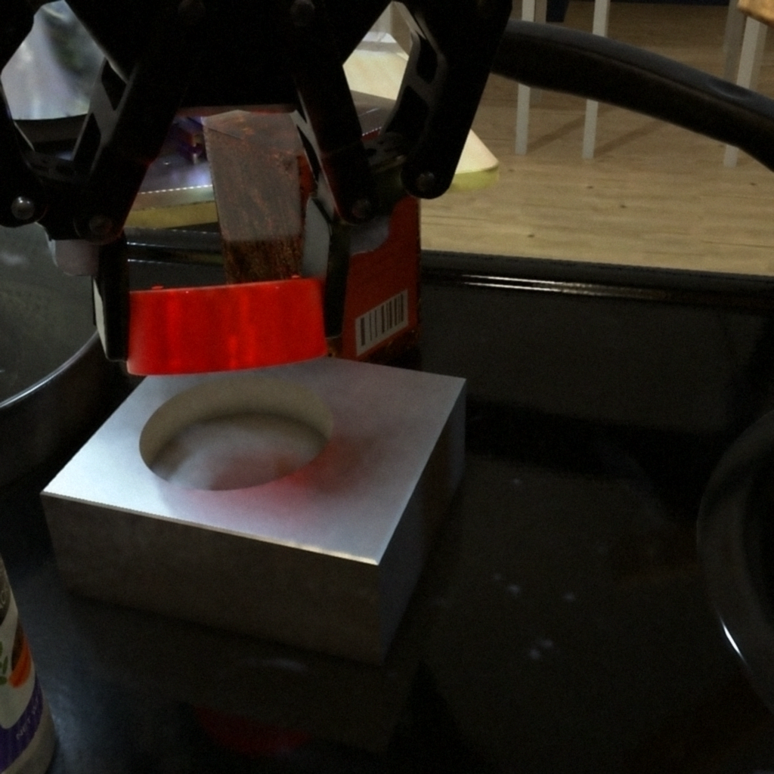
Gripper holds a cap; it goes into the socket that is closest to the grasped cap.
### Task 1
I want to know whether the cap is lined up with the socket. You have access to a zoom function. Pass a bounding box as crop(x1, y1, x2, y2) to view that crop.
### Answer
crop(80, 240, 400, 560)
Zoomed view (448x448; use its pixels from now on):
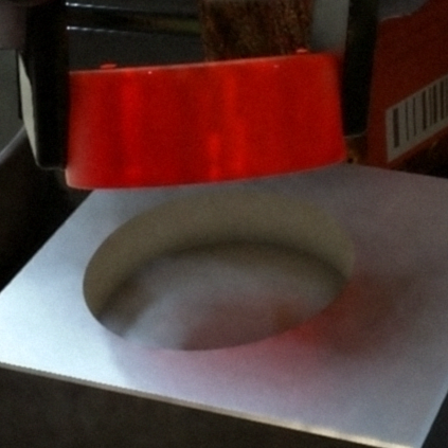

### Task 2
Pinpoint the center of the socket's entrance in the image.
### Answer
(218, 265)

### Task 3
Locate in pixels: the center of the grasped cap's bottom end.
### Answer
(208, 174)

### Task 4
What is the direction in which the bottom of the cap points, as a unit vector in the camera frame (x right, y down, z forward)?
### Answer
[0.08, 0.99, 0.12]

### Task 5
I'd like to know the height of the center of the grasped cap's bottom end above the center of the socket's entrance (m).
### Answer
0.0228

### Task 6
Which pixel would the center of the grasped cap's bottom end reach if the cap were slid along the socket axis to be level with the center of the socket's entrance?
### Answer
(219, 265)

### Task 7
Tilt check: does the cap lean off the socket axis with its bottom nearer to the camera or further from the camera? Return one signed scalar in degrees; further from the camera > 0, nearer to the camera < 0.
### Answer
-27
